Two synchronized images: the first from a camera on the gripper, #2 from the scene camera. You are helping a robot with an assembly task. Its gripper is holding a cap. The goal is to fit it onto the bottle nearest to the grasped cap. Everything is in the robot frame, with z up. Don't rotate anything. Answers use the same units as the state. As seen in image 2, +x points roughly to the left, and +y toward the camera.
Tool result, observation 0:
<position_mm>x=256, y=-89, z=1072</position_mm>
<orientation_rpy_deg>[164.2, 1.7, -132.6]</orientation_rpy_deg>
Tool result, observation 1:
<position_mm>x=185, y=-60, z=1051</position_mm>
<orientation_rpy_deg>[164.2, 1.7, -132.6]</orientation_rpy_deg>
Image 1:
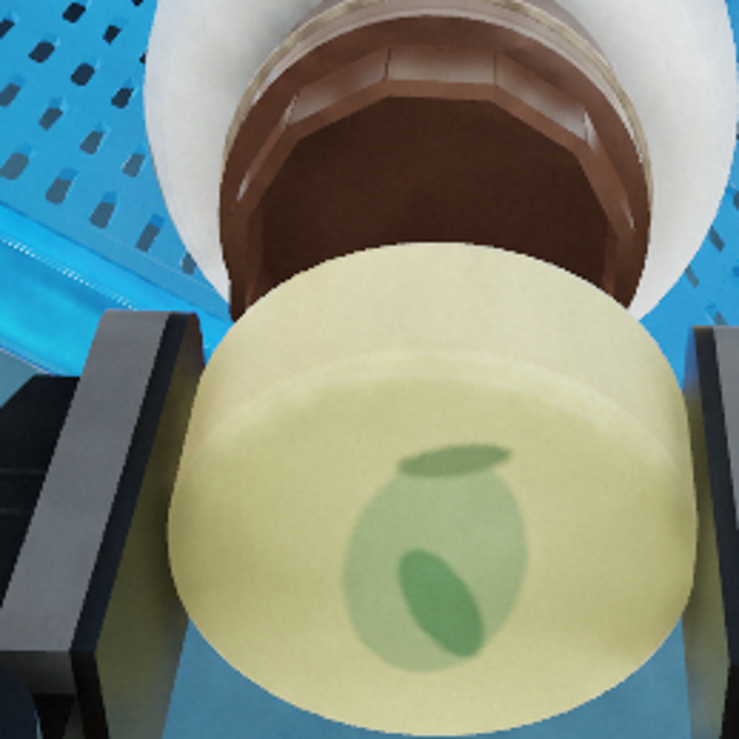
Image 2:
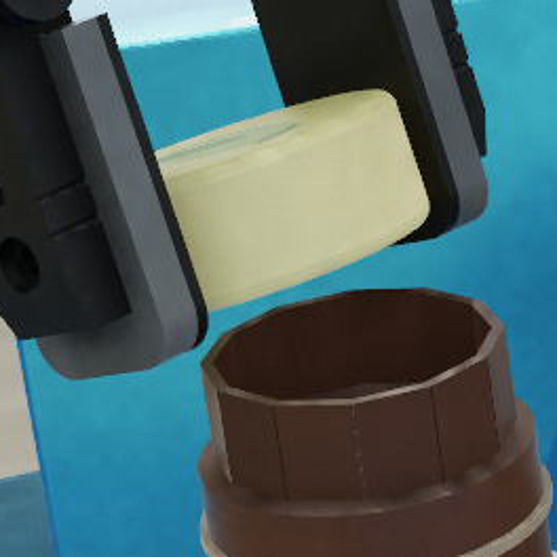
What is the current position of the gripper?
x=185, y=-60, z=1051

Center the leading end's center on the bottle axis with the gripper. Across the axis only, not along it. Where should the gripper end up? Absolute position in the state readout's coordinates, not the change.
x=176, y=-54, z=1051
